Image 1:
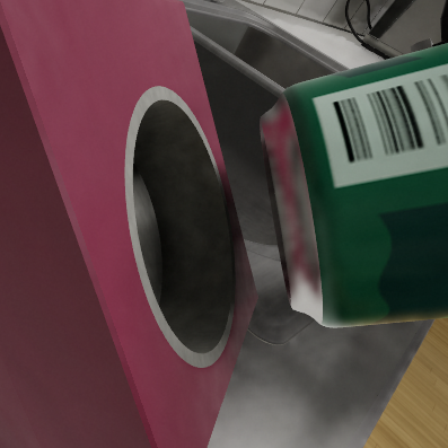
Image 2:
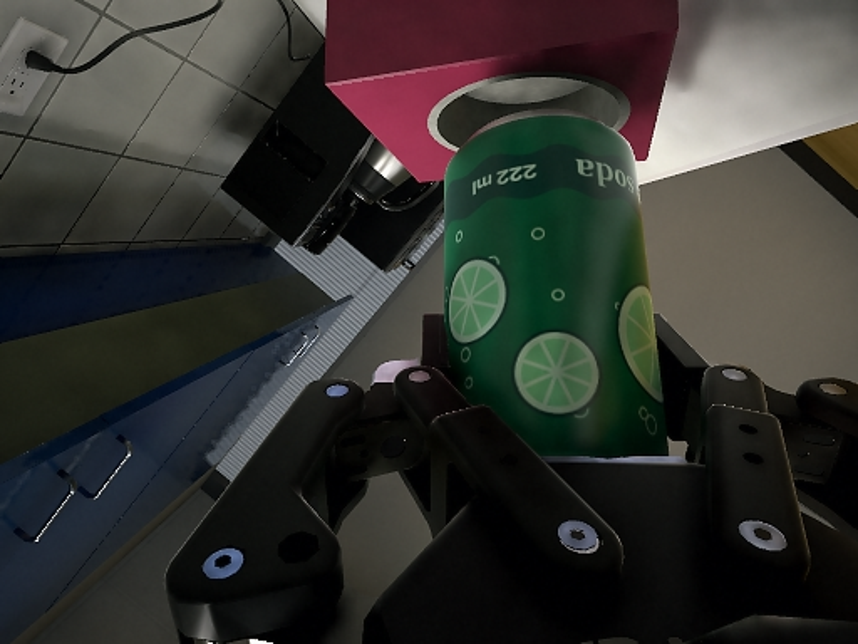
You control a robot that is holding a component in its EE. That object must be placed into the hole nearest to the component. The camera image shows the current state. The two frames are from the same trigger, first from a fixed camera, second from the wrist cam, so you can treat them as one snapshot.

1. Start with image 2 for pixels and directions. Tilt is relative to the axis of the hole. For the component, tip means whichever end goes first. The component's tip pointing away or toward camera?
away
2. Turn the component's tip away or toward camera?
toward
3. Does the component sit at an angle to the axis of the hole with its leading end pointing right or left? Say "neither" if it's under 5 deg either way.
neither
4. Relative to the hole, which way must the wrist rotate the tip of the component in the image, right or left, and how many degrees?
Right, 2 degrees
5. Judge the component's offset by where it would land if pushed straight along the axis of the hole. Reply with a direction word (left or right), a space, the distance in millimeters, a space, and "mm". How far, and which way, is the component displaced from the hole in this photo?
right 3 mm
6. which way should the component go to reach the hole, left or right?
left
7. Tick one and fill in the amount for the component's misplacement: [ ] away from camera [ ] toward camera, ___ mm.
Toward camera, 13 mm
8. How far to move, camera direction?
13 mm away from the camera.
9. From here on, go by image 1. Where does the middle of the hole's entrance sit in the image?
(192, 225)
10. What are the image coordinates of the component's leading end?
(274, 213)
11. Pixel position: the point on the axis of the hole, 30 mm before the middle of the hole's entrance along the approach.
(328, 201)
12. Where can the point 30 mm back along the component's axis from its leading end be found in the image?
(415, 188)
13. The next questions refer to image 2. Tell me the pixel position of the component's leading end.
(535, 156)
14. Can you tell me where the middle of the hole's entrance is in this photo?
(525, 124)
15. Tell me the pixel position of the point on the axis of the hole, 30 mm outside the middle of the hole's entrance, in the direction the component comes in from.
(526, 209)
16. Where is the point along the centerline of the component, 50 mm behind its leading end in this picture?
(544, 306)
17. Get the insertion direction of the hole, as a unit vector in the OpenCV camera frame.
[0.01, -1.00, 0.08]
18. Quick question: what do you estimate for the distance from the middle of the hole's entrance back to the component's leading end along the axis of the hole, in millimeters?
17 mm
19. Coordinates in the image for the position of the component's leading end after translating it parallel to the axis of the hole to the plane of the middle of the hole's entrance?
(535, 106)
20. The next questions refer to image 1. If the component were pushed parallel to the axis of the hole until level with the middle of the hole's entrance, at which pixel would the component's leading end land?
(209, 225)
